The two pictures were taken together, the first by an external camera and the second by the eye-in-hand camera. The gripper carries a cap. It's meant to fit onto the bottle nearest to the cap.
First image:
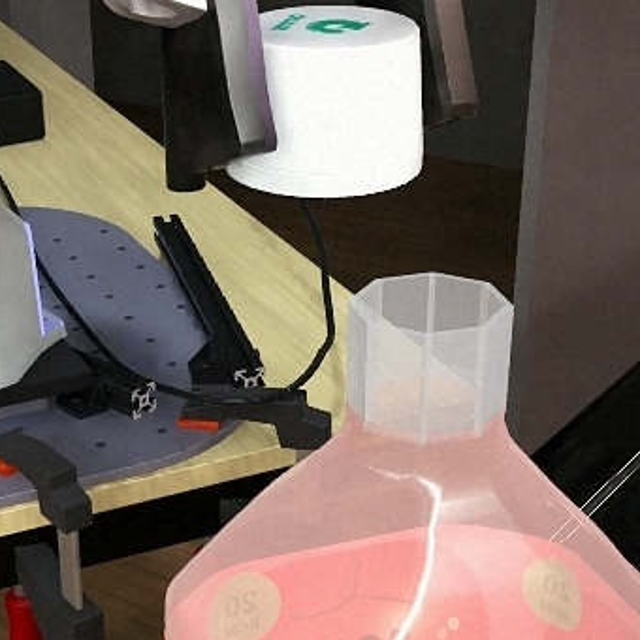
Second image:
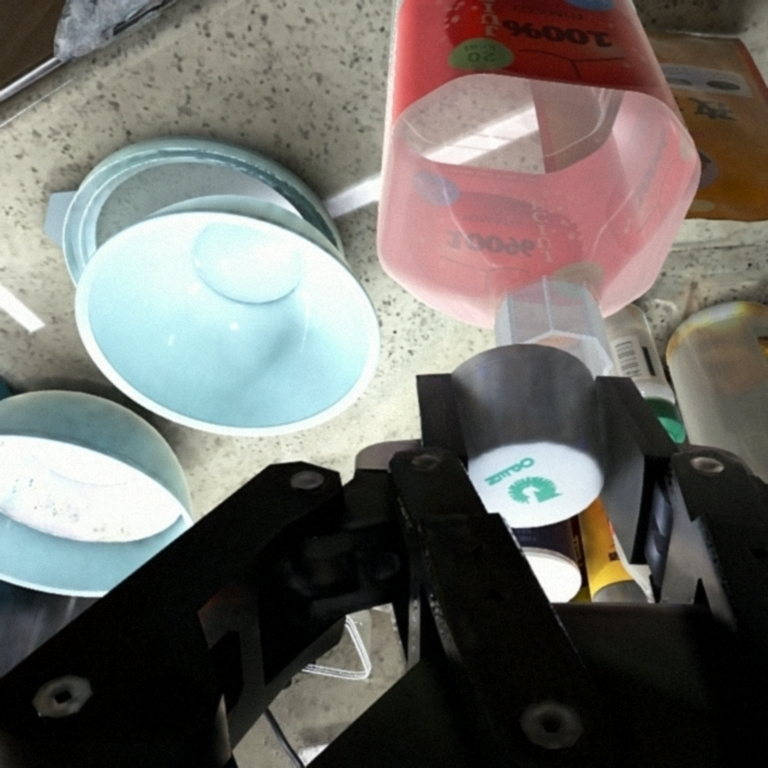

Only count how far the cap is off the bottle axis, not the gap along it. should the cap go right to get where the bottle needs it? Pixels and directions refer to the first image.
yes
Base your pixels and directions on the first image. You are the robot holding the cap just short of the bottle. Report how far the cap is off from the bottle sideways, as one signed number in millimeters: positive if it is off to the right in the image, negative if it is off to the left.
-18 mm
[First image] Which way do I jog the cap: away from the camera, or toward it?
toward
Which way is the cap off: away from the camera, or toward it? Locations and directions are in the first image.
away
